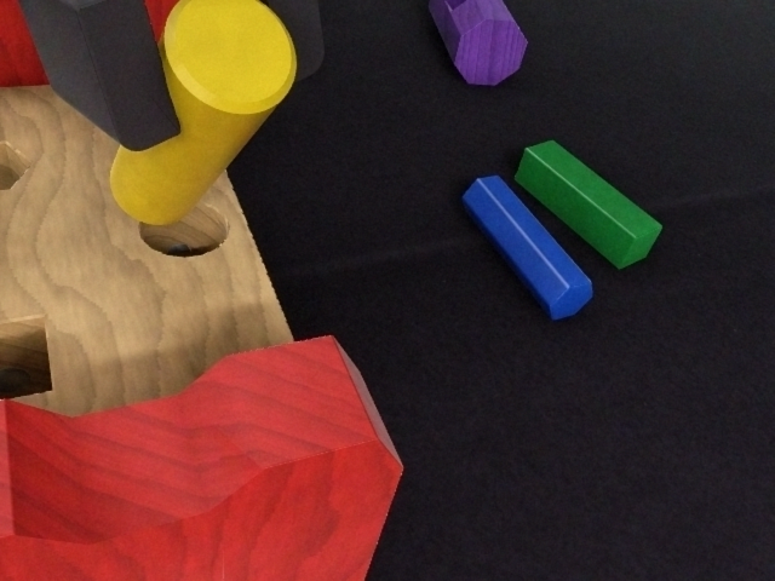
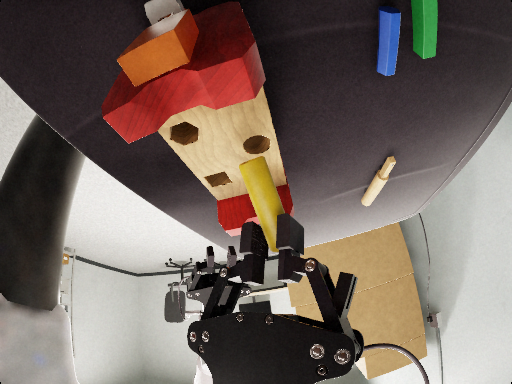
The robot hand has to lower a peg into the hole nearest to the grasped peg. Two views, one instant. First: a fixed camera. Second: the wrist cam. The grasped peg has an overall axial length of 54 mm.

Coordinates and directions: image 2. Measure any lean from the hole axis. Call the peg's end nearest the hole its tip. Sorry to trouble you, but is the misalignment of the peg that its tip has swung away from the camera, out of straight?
No
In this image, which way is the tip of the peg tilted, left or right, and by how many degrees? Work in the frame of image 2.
Left, 10.5 degrees
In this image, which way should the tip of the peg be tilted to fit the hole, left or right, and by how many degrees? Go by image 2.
Right, 10.5 degrees
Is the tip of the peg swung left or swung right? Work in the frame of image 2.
It's swung left.
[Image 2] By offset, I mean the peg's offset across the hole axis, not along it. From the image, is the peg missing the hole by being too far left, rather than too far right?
Yes
